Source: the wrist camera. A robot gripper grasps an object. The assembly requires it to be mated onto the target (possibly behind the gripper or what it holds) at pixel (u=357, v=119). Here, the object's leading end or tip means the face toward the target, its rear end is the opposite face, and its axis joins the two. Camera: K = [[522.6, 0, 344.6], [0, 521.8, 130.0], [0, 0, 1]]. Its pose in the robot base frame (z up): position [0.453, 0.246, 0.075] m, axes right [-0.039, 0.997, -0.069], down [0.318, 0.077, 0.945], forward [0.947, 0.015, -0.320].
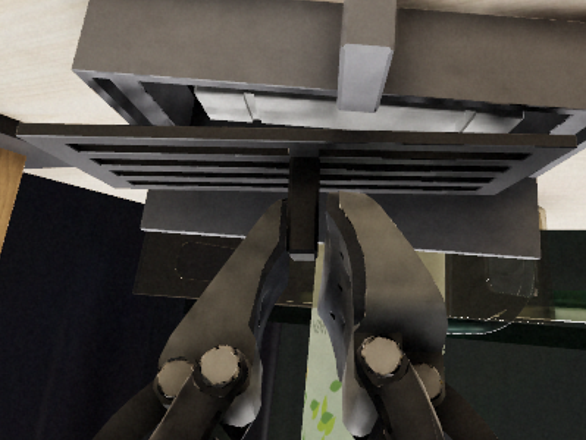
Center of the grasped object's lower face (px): x=306, y=160
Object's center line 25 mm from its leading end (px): x=303, y=247
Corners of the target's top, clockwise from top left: x=252, y=98, x=466, y=114, x=448, y=138, x=261, y=124
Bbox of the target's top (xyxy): [252, 98, 466, 138]
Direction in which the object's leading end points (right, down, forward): [0.01, -0.95, 0.30]
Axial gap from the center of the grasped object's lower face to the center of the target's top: 14.9 mm
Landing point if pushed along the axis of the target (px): x=311, y=113
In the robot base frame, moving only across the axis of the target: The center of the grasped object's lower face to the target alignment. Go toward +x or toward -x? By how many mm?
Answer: +x, 2.9 mm
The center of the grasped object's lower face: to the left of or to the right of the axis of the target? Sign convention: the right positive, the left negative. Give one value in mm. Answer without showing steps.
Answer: -14.3
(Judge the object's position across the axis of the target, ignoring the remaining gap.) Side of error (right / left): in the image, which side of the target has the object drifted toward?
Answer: Left
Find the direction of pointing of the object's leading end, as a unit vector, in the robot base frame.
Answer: [-0.02, -0.06, -1.00]
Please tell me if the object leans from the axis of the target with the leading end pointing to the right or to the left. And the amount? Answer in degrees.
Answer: Left, 4°
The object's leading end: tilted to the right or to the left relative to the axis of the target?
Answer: Left
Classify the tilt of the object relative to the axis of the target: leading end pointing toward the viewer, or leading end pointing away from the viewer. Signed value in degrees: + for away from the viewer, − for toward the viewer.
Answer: -1
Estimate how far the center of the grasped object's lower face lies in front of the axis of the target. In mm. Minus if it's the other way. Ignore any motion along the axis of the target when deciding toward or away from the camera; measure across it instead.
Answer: 2.7
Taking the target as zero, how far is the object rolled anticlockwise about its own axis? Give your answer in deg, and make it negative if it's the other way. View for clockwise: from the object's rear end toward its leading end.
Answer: -1
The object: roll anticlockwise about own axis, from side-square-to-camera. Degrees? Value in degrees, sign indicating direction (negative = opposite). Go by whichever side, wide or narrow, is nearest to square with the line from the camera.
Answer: 2
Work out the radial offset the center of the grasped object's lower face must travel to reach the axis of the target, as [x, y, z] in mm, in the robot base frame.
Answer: [2.9, 14.3, 0.0]
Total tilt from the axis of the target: 4°
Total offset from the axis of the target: 14.5 mm
